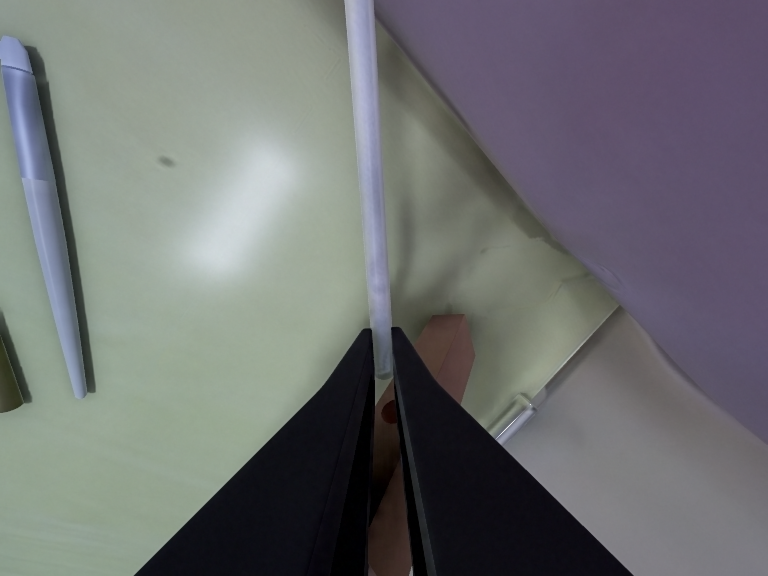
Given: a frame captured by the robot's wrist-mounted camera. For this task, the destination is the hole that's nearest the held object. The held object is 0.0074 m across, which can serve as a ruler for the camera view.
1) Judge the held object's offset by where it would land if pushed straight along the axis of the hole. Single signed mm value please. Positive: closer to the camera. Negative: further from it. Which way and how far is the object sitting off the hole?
-3

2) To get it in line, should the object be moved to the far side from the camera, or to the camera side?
To the camera side, 3 mm.

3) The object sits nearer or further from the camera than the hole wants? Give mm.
Further, 3 mm.

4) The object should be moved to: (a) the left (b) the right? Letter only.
a

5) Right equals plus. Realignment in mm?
-1 mm

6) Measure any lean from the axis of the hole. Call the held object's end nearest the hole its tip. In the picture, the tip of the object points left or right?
left

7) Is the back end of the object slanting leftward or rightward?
It slants rightward.

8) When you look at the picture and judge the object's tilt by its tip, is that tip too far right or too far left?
The tip is too far left.
